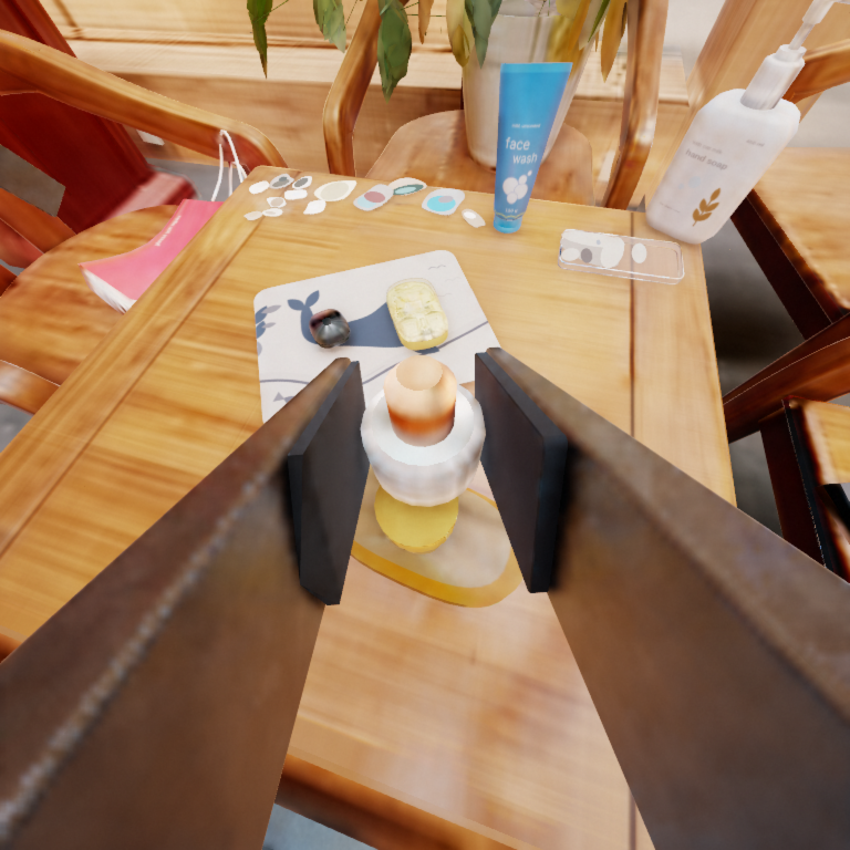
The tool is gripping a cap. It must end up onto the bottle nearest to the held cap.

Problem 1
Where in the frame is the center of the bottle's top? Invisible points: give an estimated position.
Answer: (416,502)
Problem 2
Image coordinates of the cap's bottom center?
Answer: (425,454)
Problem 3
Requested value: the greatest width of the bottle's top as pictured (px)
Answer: 86
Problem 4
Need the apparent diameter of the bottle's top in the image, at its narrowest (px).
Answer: 83
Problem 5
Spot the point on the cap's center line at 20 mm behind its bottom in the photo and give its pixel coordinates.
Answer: (422,416)
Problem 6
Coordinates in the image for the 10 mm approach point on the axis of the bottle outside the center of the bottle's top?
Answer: (414,493)
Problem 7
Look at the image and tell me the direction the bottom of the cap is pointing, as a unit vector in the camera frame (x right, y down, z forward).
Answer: [0.04, 0.53, 0.85]
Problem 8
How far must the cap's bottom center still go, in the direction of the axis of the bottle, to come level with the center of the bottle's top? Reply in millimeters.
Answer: Unclear when looking along the axis: probably 0 to 11 mm. A look from the side would settle it.
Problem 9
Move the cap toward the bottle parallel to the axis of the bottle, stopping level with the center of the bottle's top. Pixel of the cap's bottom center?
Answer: (426,463)
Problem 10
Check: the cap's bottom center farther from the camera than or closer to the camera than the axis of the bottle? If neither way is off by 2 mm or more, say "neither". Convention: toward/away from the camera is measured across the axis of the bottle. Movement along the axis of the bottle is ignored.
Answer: farther
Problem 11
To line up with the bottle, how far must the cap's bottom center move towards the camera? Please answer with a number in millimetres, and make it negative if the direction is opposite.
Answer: +11.4
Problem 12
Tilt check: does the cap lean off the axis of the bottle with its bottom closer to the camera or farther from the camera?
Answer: closer
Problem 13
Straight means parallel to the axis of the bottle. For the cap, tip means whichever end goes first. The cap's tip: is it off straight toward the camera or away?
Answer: Toward, by 5°.
